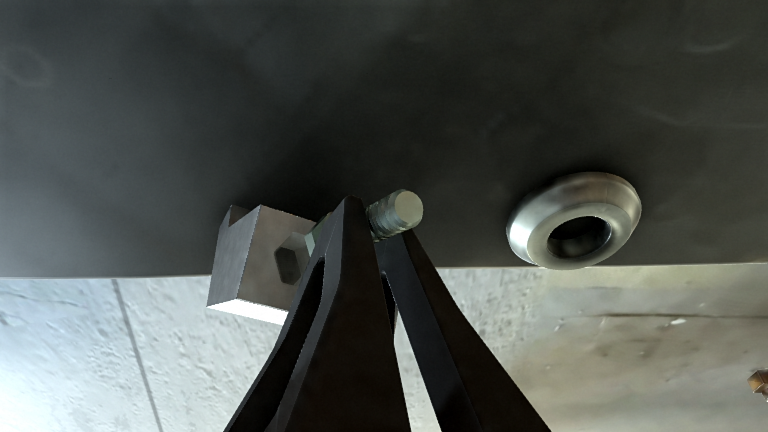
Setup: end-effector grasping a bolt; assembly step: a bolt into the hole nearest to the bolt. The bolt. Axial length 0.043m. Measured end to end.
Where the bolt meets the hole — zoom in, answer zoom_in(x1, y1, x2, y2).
zoom_in(230, 150, 480, 400)
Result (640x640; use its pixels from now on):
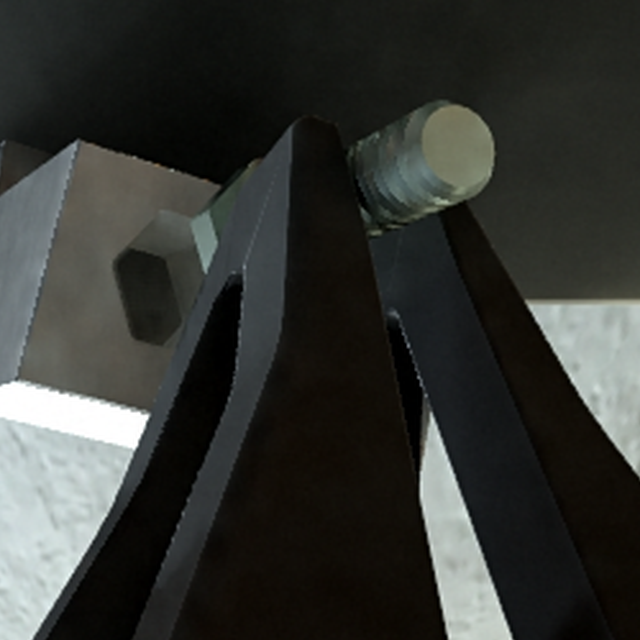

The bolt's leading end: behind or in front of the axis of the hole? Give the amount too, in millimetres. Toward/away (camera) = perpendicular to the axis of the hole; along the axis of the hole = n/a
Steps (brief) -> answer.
Leading end at (257, 243), hole at (183, 283)
Gap along the axis ≈ 13.8 mm
Pushed straight in, it lands at (210, 260)
Its miss has a component of 32.8 px away from the viewer
Scale that way ≈ 8.35 px/mm
Offset = 32.8 / 8.35 = 3.9 mm
Final answer: Behind, 3.9 mm

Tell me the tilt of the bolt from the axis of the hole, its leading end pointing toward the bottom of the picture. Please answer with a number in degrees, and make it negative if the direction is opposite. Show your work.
Leading end at (257, 243)
30 mm back along its center line: (385, 181)
If it were straight, that would be at (389, 193)
The difference has a component of 12.9 px toward the top of the picture
At about 11.38 px/mm, that's 12.9 / 11.38 = 1.1 mm
Its rear end leans asin(1.1 / 30) = 2° that way, so its leading end points toward the bottom of the picture
Final answer: 2

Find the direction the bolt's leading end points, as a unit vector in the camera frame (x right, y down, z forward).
[-0.45, 0.22, 0.86]

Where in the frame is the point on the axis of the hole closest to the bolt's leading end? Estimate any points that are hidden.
(229, 267)
